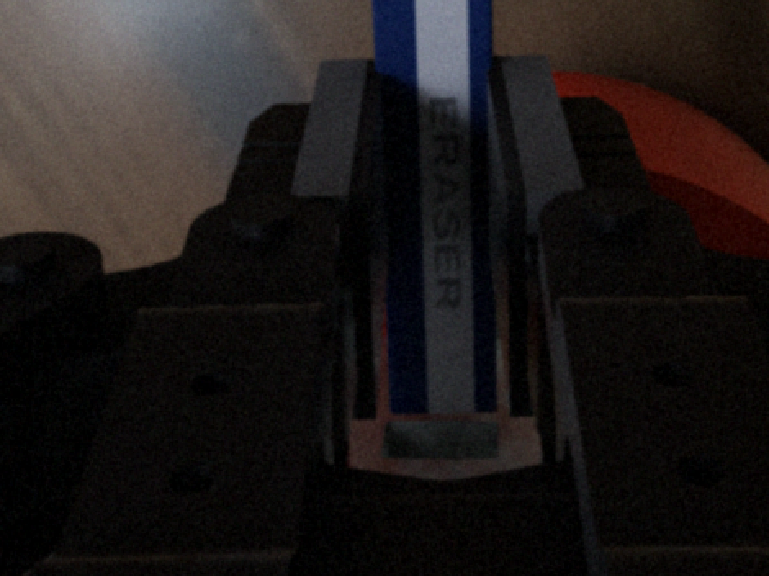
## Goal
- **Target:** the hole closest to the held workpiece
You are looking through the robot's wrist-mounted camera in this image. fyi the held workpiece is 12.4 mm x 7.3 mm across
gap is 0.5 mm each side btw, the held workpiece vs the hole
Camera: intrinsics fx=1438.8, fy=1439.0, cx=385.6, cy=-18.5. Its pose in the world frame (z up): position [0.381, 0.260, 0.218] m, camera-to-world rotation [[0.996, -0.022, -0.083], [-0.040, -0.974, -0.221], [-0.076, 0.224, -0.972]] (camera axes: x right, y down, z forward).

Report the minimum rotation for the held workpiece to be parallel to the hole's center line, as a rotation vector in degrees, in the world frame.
[-9, 0, 1]
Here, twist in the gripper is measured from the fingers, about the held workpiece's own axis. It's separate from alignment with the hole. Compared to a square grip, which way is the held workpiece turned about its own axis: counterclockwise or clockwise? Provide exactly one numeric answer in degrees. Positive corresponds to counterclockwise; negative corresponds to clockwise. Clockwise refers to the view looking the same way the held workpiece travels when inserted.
0
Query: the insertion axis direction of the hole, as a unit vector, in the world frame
[0.00, -1.00, 0.00]
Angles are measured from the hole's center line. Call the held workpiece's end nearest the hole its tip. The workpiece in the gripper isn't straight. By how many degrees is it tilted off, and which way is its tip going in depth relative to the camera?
9°, tip away from the camera
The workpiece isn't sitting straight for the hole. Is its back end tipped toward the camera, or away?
Toward
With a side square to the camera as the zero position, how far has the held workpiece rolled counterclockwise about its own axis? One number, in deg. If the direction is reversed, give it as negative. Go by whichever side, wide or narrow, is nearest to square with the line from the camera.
0
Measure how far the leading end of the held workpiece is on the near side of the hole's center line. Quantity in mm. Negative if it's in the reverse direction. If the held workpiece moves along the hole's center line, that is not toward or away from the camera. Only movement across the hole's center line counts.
-4
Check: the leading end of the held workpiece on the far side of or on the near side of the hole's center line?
Far side
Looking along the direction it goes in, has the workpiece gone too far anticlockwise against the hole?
Yes
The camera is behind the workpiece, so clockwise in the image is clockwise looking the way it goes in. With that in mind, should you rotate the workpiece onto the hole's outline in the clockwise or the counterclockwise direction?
Rotate it in the clockwise direction.
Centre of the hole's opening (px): [440, 439]
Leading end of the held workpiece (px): [442, 395]
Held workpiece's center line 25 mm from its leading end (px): [437, 210]
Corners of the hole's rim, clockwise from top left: [386, 420], [498, 421], [498, 459], [380, 458]
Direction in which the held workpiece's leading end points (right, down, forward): [0.04, 0.93, 0.37]
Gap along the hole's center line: 3 mm
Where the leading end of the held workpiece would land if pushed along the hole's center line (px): [443, 421]
